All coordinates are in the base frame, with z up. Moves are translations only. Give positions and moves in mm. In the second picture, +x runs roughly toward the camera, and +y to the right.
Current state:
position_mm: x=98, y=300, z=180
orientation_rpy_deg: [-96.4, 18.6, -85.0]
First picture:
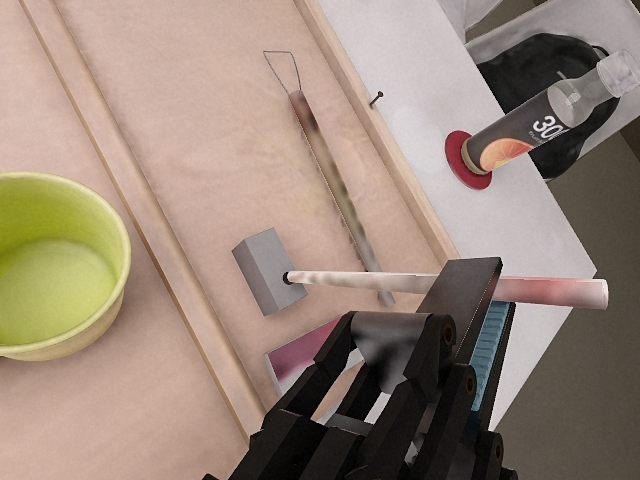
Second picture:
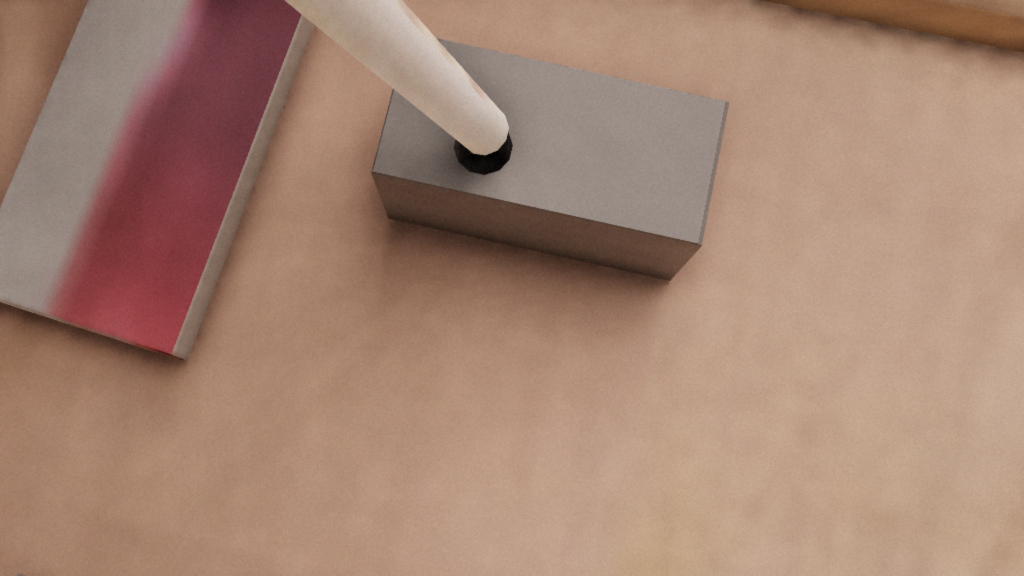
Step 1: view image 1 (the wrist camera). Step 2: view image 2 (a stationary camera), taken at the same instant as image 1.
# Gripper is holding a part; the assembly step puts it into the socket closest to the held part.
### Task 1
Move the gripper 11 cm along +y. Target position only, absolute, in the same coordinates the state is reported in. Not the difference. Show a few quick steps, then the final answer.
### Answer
Now at x=98, y=300, z=180
Move by x=0, y=110, z=0
x: 98 + 0 = 98
y: 300 + 110 = 410
z: 180 + 0 = 180
Answer: x=98, y=410, z=180
